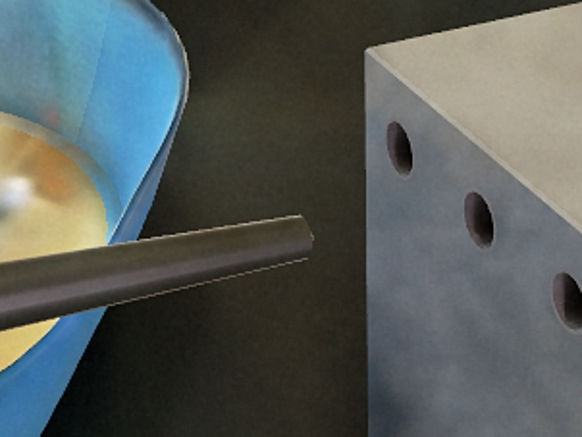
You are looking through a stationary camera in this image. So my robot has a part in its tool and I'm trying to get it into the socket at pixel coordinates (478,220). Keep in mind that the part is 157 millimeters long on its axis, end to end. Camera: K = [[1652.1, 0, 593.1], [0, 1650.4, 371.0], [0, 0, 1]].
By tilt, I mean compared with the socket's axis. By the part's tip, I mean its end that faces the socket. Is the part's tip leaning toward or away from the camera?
It's leaning away from the camera.

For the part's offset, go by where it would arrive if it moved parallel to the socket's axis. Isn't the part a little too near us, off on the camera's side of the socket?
Yes

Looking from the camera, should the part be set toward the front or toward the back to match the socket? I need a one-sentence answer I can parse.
It should be set toward the back.

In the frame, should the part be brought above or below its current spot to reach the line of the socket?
Below

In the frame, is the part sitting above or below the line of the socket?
Above

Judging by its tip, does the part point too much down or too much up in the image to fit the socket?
down

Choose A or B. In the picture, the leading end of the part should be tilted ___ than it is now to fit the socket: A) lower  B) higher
B

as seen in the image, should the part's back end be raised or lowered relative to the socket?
it should be lowered.
